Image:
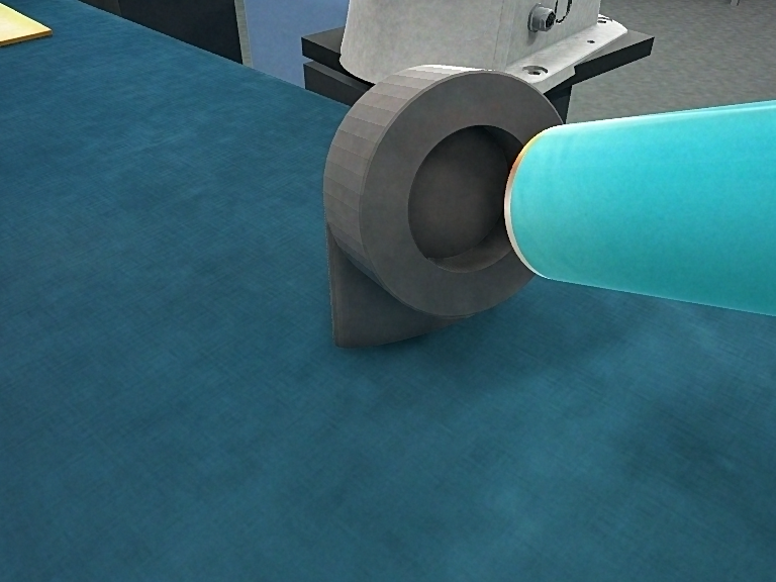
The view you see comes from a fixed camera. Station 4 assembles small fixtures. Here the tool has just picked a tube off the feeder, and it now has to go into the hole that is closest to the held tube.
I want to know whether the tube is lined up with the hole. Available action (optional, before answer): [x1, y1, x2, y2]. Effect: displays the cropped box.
[300, 0, 760, 460]
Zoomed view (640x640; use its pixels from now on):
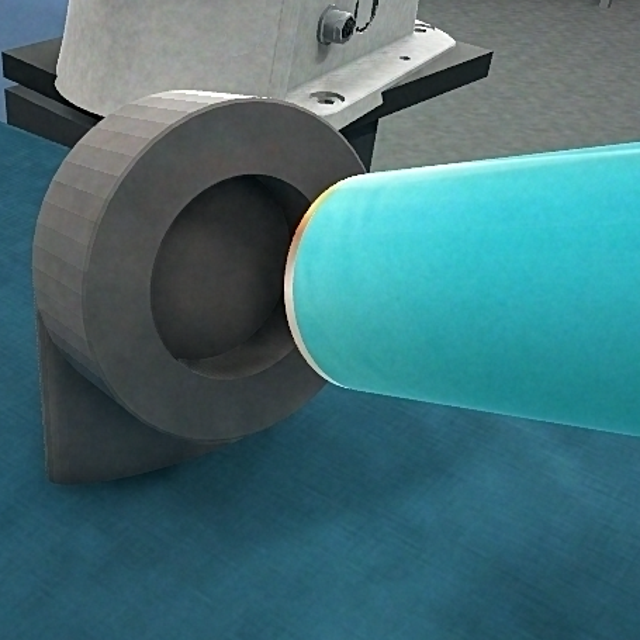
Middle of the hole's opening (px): (243, 280)
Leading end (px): (365, 283)
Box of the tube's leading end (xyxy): [282, 174, 440, 388]
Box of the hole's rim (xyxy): [150, 174, 329, 379]
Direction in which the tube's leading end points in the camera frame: [-0.49, -0.13, 0.86]
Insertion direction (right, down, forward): [-0.42, -0.33, 0.84]
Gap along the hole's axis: 0.0285 m
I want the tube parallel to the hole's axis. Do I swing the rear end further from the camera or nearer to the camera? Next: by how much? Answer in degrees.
0°
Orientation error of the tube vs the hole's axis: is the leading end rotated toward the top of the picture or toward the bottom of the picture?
Down
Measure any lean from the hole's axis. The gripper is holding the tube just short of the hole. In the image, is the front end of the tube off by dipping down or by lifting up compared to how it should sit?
down
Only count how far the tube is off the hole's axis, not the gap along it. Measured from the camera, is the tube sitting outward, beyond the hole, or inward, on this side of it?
Outward
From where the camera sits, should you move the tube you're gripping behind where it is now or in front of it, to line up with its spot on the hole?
In front
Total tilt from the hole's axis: 12°
